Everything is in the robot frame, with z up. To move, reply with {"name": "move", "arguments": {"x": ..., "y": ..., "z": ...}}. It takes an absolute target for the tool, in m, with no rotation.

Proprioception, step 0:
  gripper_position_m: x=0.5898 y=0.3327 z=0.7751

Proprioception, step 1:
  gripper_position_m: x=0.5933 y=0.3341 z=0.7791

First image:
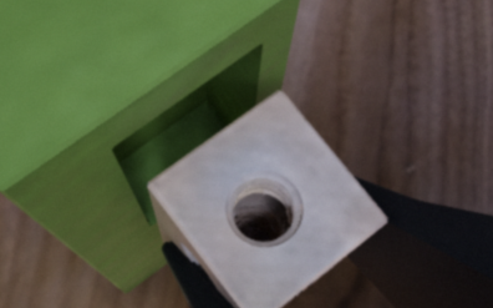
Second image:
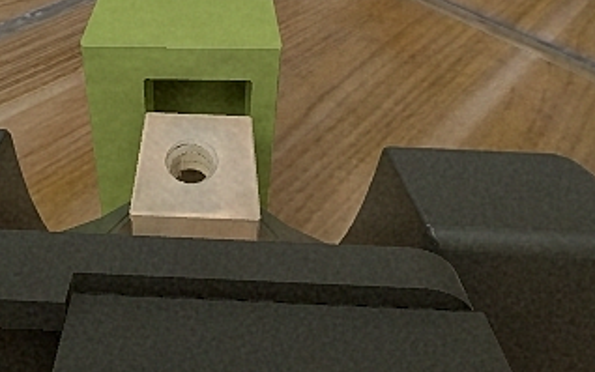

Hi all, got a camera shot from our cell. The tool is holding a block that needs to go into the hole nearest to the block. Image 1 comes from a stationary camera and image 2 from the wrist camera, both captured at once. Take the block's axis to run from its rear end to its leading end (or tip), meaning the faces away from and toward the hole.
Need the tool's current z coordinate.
0.7791 m
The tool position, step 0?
x=0.5898 y=0.3327 z=0.7751
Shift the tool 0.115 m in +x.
{"name": "move", "arguments": {"x": 0.7083, "y": 0.3341, "z": 0.7791}}
